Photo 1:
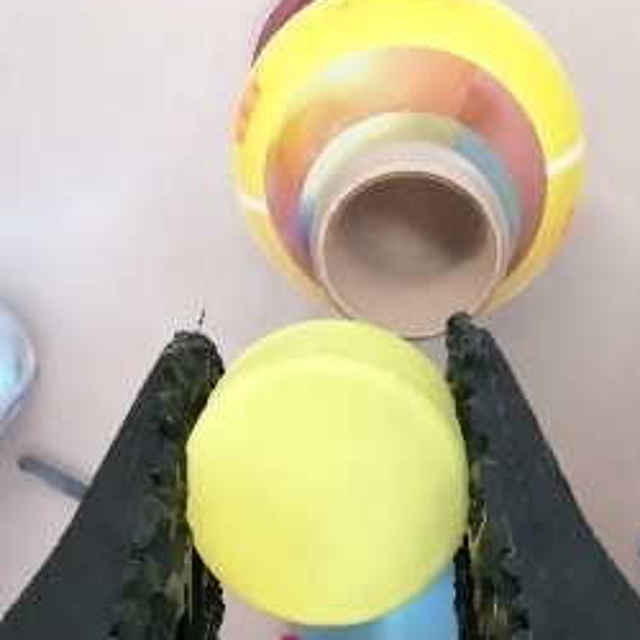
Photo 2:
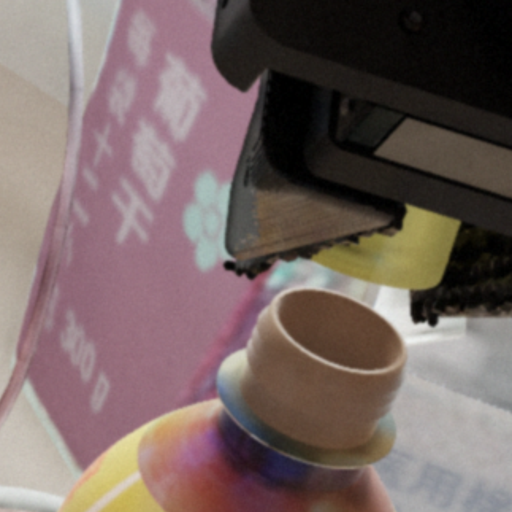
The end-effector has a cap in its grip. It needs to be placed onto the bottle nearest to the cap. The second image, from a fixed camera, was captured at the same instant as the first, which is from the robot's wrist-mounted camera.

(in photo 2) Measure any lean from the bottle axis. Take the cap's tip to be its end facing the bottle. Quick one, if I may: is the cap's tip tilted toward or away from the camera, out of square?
Toward
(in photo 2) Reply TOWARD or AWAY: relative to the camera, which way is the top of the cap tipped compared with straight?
AWAY
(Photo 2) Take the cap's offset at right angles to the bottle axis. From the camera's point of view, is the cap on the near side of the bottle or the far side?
The near side.
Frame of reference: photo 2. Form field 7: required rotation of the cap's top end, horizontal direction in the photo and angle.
Right, 3°
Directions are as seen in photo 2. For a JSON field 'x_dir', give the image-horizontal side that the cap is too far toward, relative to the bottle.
left
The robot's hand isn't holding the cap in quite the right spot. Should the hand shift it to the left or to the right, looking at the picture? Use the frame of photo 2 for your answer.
It should shift it to the right.
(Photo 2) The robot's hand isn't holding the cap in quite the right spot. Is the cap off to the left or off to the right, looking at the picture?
It's off to the left.
